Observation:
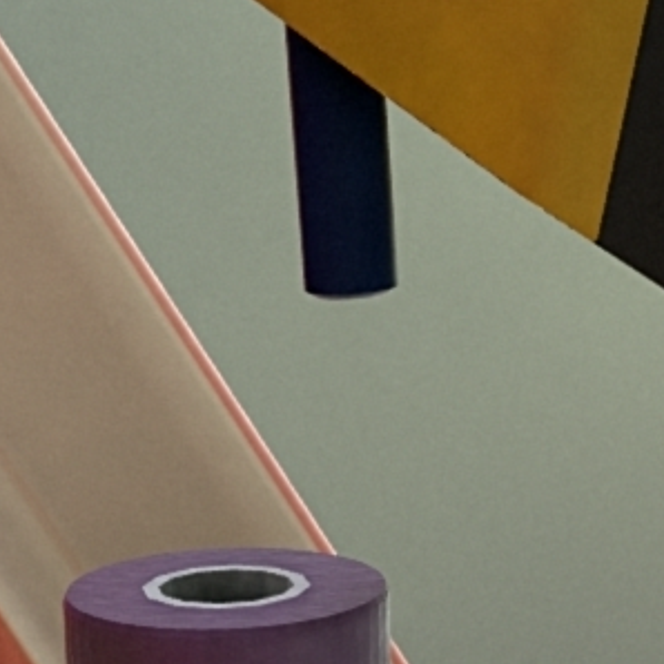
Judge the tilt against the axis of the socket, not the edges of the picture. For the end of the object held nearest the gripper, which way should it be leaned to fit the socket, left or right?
right
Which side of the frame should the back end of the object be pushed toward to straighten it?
Right
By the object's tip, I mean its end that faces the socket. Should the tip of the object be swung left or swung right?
It should be swung left.
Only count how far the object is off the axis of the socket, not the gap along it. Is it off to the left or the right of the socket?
right
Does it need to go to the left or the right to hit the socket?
left
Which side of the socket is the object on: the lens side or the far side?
the far side
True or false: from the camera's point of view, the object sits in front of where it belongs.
False
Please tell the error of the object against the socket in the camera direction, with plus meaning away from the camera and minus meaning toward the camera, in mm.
+3.7 mm
